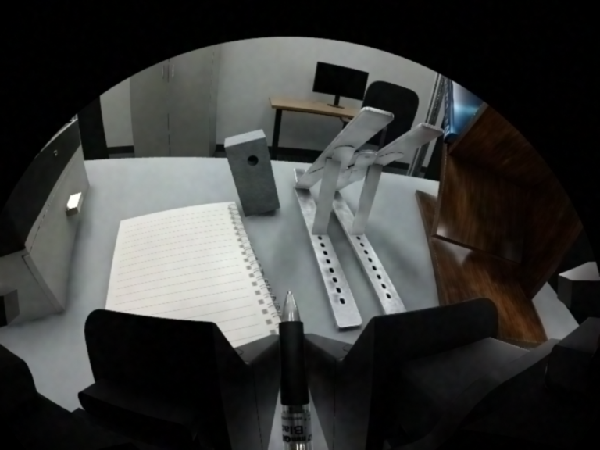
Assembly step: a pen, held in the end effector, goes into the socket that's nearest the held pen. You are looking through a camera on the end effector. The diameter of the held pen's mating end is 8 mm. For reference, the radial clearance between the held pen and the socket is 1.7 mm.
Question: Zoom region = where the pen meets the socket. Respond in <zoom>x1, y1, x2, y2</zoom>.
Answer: <zoom>140, 140, 390, 390</zoom>
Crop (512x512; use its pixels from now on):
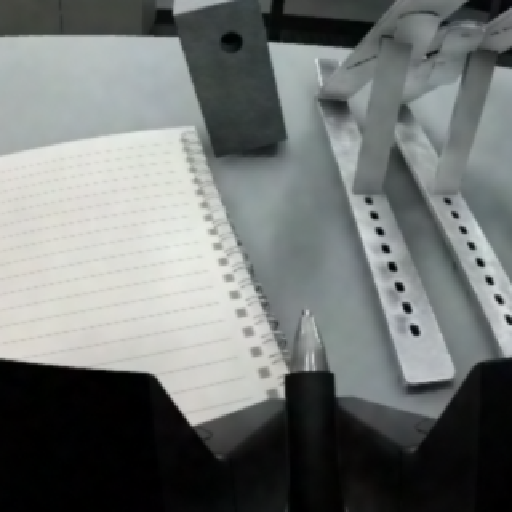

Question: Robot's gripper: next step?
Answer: Swing the pen's rear end 12° right and 17° towards the camera, pivoting on its leading end. Shift the pen 2.8 mm left. Then guide it straight in.
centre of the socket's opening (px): (231, 42)
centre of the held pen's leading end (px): (306, 306)
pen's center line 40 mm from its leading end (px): (314, 480)
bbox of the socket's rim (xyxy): [219, 32, 242, 53]
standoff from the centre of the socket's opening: 164.1 mm
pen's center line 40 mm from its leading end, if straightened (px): (353, 464)
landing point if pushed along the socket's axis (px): (236, 42)
